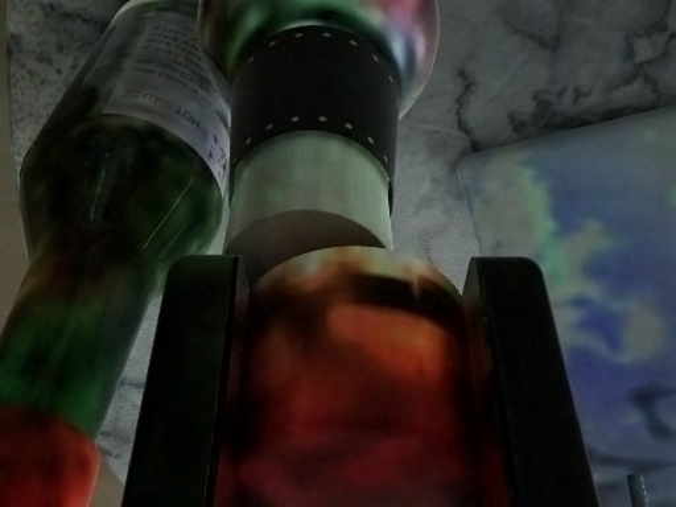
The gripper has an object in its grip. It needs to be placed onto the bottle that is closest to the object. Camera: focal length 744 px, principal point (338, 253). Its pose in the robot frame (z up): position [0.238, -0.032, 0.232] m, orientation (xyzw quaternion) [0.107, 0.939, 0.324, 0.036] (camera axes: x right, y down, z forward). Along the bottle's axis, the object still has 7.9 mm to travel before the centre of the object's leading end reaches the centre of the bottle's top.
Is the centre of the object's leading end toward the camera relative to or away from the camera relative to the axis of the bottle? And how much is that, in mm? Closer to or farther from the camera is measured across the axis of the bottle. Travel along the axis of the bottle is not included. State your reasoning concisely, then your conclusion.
Leading end at (353, 325), bottle at (307, 282)
Gap along the axis ≈ 7.9 mm
Pushed straight on, it lands at (352, 280)
Its miss has a component of 2.9 px toward the camera
Scale that way ≈ 6.39 px/mm
Offset = 2.9 / 6.39 = 0.5 mm
So: 0.5 mm toward
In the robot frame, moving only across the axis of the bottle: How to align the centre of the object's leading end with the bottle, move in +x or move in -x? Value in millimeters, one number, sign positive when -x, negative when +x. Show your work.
Move right ≈ -5.4 mm, along [-0.97, 0.24, 0.00]
Move away from the camera ≈ 0.5 mm, along [0.24, 0.97, 0.00]
x: -5.4 × -0.97 + 0.5 × 0.24 = 5.4 mm
So: -5.4
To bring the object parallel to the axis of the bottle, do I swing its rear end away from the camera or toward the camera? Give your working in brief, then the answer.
Leading end at (353, 325)
10 mm back along its center line: (354, 401)
If it were straight, that would be at (355, 394)
The difference has a component of 7.0 px away from the camera
At about 6.62 px/mm, that's 7.0 / 6.62 = 1.1 mm
Its rear end leans asin(1.1 / 10) = 6° that way, so its leading end points toward the camera
So: toward
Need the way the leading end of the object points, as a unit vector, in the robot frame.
[-0.04, -0.10, -0.99]
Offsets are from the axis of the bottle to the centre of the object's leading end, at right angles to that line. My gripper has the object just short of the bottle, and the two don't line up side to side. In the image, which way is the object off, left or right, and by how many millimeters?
Right, 5.4 mm
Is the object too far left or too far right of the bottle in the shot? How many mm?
Right, 5.4 mm
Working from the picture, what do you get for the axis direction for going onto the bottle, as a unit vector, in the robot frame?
[0.00, 0.00, -1.00]
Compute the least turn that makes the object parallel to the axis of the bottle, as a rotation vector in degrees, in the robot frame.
[6, -2, 0]
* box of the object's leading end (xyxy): [240, 244, 466, 391]
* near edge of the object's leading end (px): (357, 244)
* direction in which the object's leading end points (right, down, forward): [0.01, -0.70, 0.72]
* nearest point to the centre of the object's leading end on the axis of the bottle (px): (305, 328)
